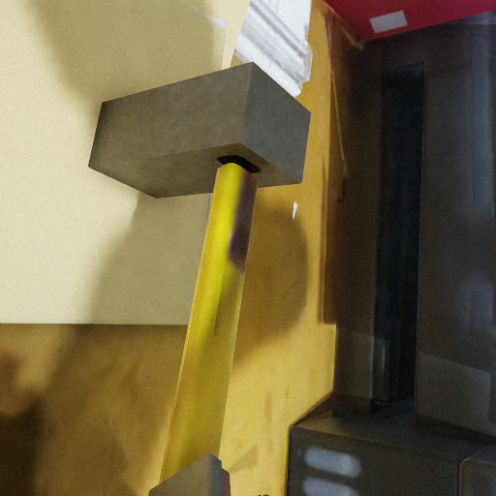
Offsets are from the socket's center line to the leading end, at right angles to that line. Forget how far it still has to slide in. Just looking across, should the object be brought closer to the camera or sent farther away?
farther away

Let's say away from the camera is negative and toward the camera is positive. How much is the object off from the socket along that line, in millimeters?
+2 mm

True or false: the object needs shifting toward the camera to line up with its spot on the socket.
False

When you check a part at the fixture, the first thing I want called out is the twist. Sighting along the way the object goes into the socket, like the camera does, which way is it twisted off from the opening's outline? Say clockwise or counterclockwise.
counterclockwise

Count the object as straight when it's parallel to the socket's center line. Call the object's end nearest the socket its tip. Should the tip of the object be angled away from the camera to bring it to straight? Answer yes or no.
no

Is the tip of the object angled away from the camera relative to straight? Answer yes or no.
yes

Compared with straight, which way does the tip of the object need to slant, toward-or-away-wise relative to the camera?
Toward the camera
